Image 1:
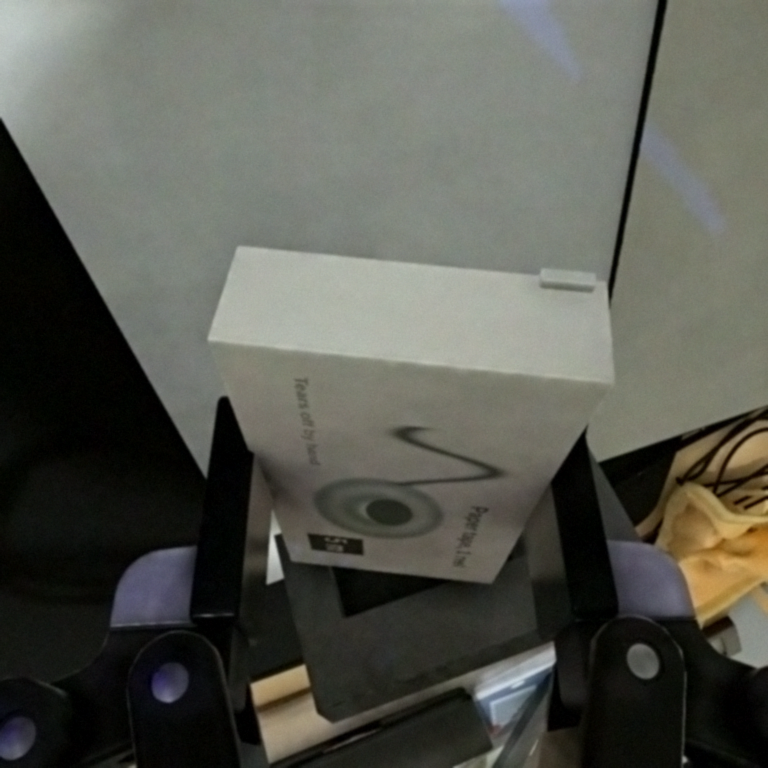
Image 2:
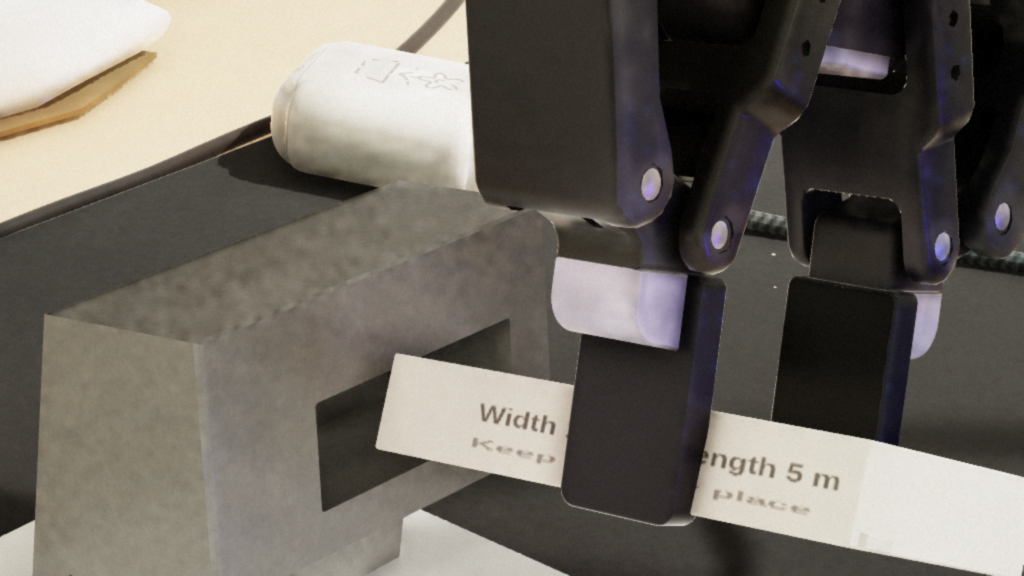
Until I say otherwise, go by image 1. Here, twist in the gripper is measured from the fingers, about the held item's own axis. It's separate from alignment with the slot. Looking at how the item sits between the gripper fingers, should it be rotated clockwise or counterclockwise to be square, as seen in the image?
Counterclockwise

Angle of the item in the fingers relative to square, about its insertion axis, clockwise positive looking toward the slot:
+7.0°

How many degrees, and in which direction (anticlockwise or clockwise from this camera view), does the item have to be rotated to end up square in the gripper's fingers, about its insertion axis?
7.0°, anticlockwise

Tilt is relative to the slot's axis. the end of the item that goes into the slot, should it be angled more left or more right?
right

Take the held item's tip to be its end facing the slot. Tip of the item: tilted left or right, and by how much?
Left by 3.7°

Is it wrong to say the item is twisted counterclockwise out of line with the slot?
Yes

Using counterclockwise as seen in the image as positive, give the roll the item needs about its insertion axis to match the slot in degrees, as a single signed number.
24.3

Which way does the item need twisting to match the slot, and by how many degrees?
Counterclockwise, 24.3°

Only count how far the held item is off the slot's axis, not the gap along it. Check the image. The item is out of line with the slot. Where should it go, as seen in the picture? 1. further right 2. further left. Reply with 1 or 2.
1
